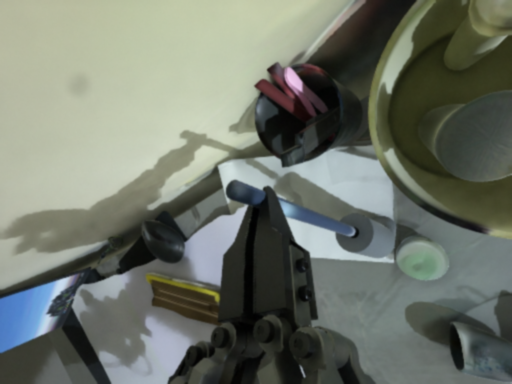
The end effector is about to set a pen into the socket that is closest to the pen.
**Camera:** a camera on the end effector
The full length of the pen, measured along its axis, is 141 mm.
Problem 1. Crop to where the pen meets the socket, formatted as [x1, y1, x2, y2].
[290, 170, 390, 270]
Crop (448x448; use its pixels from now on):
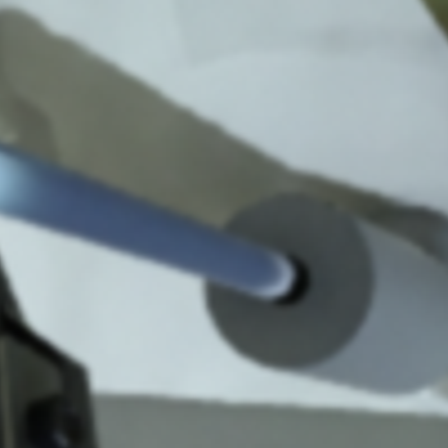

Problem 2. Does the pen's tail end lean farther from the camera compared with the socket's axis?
No

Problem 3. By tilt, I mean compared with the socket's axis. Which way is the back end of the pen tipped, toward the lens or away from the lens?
Toward the lens

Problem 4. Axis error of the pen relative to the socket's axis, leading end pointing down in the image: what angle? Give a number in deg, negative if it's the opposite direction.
0

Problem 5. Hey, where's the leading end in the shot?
(271, 274)

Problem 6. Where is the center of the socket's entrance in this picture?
(284, 279)

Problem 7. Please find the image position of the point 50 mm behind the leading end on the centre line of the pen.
(154, 233)

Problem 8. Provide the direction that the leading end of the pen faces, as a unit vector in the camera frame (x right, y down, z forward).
[0.62, 0.24, 0.75]

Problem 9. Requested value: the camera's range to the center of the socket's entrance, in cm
23.6 cm

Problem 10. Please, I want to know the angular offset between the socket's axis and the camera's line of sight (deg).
24°

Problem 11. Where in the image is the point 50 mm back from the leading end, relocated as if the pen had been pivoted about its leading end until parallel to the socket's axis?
(132, 222)

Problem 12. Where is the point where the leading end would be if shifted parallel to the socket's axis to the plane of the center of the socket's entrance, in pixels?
(284, 279)

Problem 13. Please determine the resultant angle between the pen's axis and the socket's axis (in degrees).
5°
